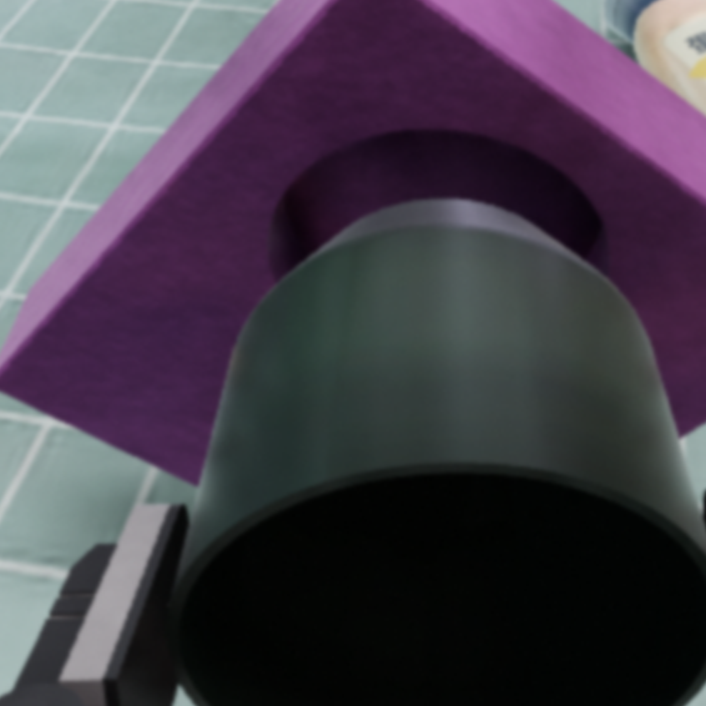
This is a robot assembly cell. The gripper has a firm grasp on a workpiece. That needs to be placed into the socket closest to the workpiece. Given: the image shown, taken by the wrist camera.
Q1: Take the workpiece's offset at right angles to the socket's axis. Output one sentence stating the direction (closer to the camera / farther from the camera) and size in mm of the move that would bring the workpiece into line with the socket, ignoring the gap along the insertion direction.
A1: Move it 7.2 mm farther from the camera.
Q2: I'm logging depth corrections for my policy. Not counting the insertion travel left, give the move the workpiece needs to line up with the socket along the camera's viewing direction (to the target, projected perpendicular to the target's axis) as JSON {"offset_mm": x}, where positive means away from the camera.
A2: {"offset_mm": 7.2}
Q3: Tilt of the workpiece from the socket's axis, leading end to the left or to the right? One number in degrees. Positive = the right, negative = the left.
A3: -4.3
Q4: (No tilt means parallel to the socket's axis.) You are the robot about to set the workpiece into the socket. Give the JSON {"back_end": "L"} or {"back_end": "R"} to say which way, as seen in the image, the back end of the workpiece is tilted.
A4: {"back_end": "R"}
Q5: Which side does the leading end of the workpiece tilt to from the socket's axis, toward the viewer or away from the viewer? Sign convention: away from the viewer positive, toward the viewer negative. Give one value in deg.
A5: +4.1
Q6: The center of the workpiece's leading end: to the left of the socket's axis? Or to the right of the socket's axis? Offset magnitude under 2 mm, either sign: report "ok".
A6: ok
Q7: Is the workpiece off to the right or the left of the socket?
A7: It's off to the right.
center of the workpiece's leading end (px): (440,303)
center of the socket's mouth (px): (438,263)
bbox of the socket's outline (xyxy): [267, 129, 609, 375]
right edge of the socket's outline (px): (608,278)
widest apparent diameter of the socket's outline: 342 px
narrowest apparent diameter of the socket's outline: 245 px
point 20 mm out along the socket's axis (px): (431,339)
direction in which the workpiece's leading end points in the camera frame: [-0.03, -0.56, 0.83]
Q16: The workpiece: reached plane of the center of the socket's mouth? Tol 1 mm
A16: no
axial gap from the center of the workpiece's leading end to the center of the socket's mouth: 17.5 mm
